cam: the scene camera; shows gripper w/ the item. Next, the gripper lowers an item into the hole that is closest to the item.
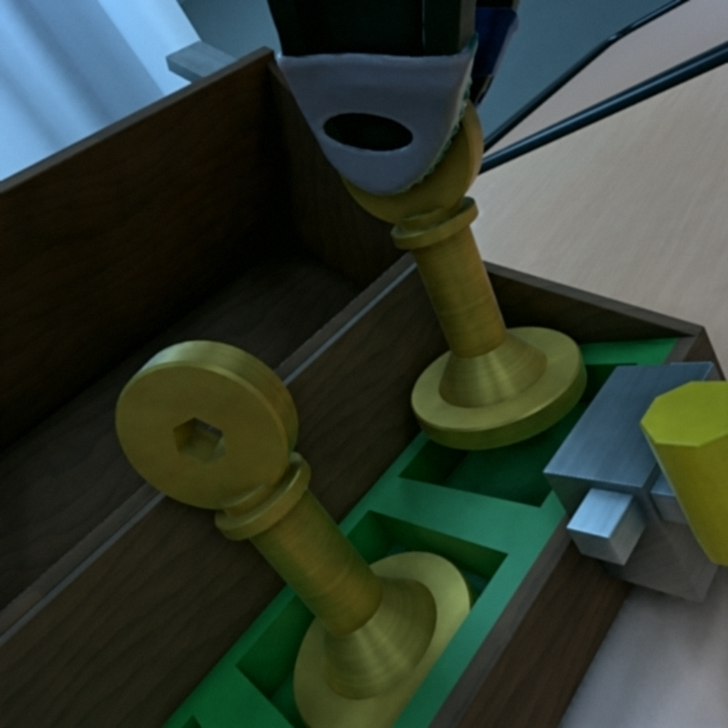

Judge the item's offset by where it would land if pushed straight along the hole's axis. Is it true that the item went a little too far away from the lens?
Yes

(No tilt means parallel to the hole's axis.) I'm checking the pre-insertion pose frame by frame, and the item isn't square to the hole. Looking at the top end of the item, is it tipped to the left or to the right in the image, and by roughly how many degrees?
To the right, about 8°

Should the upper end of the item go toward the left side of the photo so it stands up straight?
Yes

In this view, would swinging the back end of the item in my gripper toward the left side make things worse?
No

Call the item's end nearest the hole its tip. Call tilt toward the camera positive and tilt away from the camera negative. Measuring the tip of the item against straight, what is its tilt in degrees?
-5°
